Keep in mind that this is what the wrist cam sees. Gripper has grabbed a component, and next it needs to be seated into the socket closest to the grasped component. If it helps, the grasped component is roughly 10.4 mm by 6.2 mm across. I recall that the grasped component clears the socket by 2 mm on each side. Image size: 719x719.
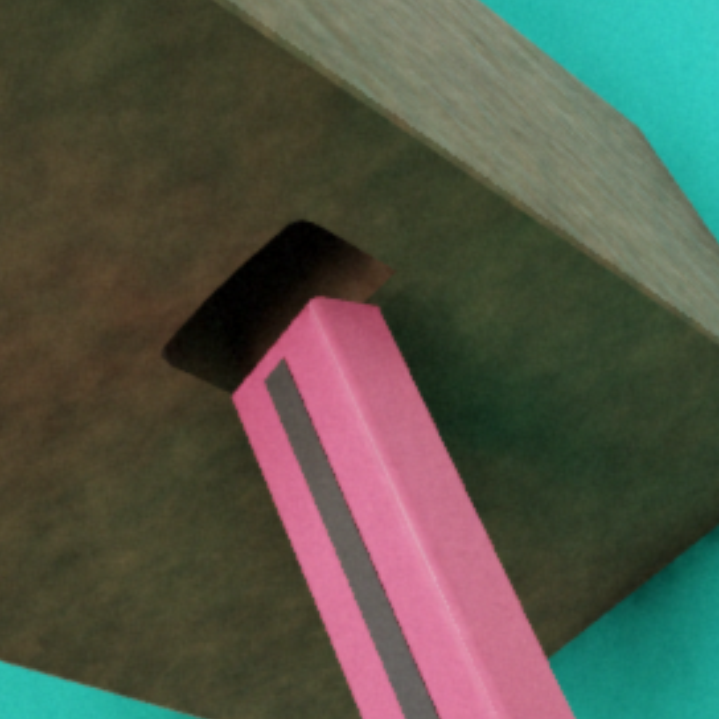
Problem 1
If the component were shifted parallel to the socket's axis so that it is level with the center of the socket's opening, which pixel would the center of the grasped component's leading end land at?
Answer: (288, 323)
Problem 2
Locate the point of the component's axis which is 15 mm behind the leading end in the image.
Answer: (381, 534)
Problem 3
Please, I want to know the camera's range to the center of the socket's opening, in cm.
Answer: 11.9 cm
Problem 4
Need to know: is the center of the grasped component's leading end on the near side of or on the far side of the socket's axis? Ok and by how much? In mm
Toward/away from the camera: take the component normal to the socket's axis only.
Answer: 1.6 mm to the far side
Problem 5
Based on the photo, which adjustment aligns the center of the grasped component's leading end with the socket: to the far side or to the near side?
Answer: near side
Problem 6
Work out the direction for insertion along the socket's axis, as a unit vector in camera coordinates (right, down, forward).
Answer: [-0.31, -0.70, 0.64]
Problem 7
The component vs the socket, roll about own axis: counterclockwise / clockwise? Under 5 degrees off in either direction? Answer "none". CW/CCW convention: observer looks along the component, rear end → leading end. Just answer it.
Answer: counterclockwise
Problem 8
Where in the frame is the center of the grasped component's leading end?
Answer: (300, 351)
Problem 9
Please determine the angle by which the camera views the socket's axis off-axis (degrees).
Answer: 47.1
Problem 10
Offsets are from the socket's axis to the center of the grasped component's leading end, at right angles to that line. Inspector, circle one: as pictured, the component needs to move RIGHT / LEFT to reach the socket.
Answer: Left
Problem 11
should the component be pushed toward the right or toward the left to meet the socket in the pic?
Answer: toward the left
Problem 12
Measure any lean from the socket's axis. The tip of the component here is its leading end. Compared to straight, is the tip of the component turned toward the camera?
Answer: Yes
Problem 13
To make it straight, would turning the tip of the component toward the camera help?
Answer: No
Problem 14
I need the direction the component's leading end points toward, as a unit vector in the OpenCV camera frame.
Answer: [-0.34, -0.77, 0.54]
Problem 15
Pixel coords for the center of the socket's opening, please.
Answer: (274, 313)
